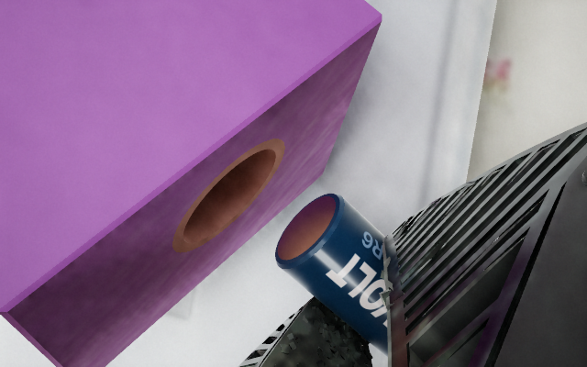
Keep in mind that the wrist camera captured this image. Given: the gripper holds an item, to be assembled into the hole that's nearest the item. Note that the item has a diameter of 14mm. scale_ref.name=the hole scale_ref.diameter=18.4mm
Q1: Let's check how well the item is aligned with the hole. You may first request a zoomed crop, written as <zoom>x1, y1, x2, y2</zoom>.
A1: <zoom>60, 50, 340, 330</zoom>
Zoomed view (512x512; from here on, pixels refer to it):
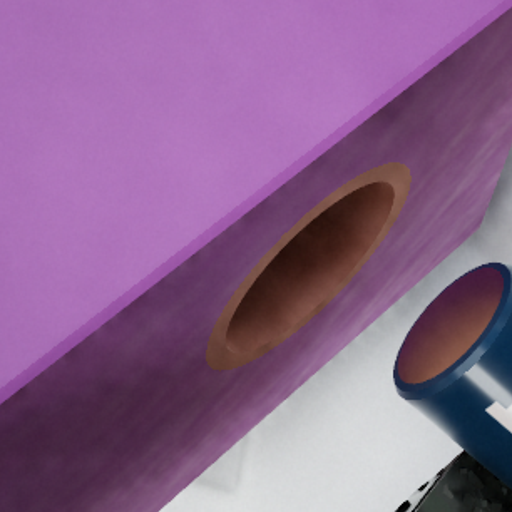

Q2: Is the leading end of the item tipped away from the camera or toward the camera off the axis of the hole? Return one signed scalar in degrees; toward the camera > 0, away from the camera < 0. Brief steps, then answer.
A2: If it were straight, the item would be seen about 80° from end-on
It's seen about 113° from end-on
Its back end leans 113 - 80 = 33° away from the camera, so its leading end points toward the camera
Answer: 33

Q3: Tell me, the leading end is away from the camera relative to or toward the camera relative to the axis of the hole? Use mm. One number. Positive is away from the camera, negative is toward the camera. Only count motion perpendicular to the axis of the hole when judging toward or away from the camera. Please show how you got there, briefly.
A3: Leading end at (448,323), hole at (313,268)
Gap along the axis ≈ 10.6 mm
Pushed straight in, it lands at (357,237)
Its miss has a component of 10.2 px away from the camera
Scale that way ≈ 3.41 px/mm
Offset = 10.2 / 3.41 = 3.0 mm
Answer: 3.0

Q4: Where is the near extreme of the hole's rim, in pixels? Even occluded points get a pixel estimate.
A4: (284,245)

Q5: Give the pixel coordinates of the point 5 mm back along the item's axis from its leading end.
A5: (490,360)

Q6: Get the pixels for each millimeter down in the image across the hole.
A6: 12.5

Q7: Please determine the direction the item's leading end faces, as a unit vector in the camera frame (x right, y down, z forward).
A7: [-0.70, -0.63, -0.34]

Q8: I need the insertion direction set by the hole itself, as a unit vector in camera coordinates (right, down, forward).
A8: [-0.71, -0.66, 0.23]

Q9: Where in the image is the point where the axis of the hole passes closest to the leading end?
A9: (406,359)

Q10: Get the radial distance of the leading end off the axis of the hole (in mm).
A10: 5.3
